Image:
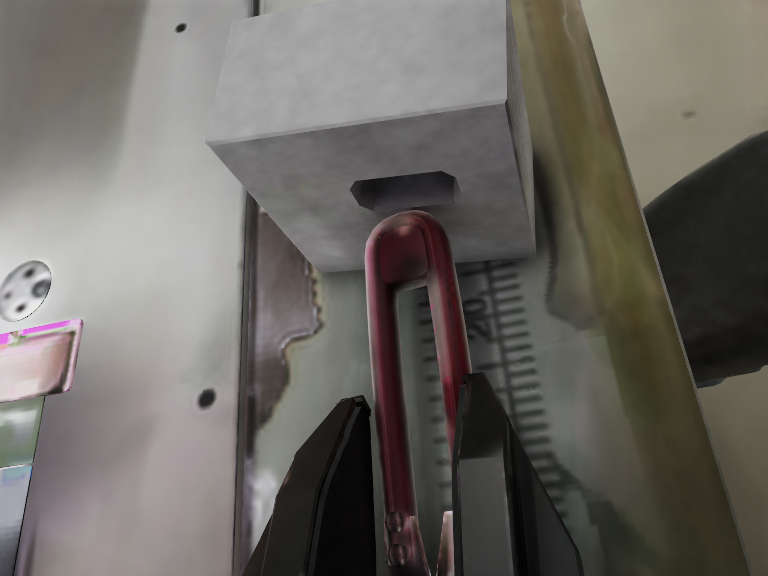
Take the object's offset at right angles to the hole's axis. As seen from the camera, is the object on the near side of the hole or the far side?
far

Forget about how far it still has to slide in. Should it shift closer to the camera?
Yes

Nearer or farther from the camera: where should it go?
nearer

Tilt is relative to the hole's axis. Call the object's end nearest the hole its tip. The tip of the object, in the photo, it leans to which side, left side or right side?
left

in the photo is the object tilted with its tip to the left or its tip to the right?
left

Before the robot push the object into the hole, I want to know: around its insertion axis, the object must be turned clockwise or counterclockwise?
Clockwise

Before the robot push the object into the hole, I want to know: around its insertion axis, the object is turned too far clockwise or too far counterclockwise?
Too far counterclockwise

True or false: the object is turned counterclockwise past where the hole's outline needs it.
True

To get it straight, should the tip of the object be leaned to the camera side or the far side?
Lean it 3.3° to the far side.

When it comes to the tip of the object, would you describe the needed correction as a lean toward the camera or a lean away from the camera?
Away

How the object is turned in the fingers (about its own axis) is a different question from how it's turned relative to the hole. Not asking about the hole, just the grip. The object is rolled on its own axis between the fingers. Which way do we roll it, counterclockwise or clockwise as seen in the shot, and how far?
Clockwise, 5.7°

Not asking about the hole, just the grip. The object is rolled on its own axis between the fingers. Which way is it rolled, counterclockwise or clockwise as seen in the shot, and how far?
Counterclockwise, 5.7°
